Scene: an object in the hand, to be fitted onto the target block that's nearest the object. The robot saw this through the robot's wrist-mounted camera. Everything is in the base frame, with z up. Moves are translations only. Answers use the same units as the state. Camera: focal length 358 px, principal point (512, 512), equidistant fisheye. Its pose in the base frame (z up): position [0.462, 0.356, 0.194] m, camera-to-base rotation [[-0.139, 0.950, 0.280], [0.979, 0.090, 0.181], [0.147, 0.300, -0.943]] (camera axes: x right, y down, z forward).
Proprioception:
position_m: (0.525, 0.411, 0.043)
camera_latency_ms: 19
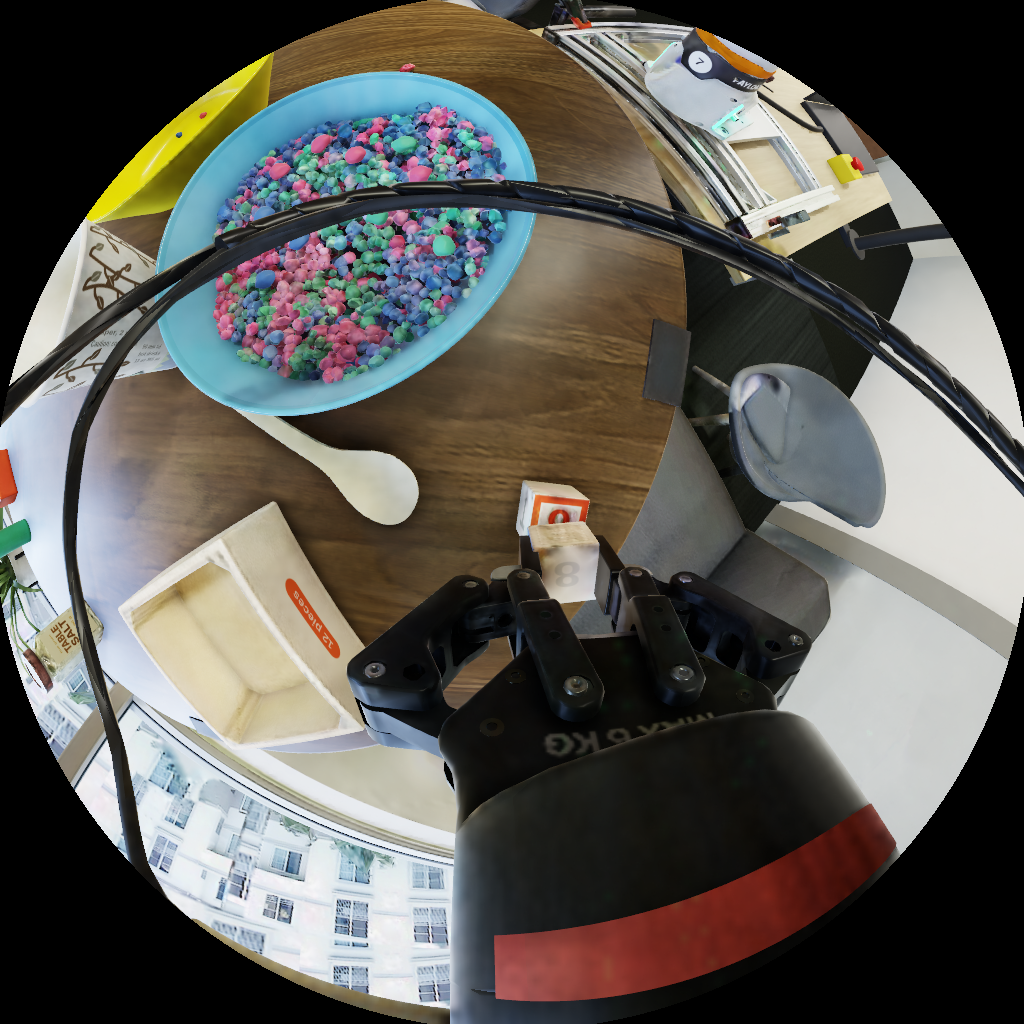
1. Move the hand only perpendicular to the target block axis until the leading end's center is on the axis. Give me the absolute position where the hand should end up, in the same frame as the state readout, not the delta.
(0.513, 0.411, 0.043)

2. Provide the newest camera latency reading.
19 ms
